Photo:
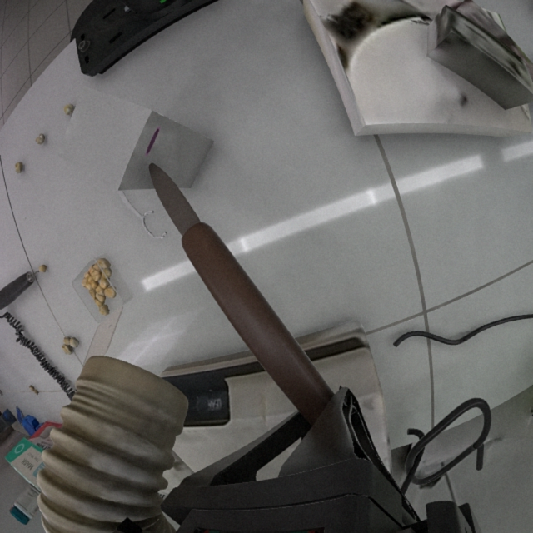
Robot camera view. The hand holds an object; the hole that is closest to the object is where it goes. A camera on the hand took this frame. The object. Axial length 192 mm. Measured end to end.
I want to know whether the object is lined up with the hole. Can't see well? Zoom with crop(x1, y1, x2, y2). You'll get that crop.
crop(90, 120, 210, 240)
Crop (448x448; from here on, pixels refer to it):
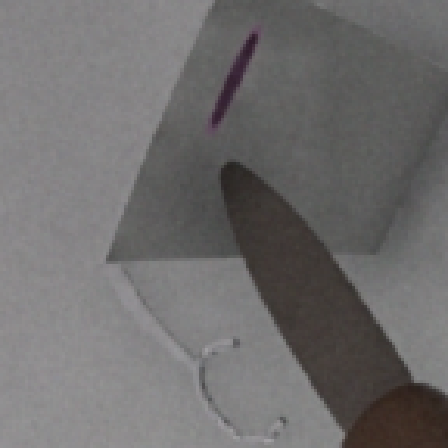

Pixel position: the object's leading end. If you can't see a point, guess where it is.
(225, 165)

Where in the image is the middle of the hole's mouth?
(233, 80)

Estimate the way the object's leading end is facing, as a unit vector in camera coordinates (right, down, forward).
[-0.58, -0.81, 0.04]

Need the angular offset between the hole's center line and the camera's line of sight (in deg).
57°

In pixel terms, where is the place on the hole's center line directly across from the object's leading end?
(248, 86)

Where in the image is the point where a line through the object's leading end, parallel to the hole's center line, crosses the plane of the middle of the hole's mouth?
(211, 158)

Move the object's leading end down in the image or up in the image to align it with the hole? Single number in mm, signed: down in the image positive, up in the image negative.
-10.7

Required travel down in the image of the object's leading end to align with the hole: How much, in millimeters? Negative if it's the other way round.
-10.7

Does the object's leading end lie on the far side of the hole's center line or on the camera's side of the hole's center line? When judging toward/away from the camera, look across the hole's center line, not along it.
Far side

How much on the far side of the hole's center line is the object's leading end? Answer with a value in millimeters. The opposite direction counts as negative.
4.5

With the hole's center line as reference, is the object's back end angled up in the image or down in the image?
Down

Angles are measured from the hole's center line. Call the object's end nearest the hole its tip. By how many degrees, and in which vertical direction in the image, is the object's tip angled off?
24° up

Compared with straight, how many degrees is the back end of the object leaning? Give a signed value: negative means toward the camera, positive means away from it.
-8°
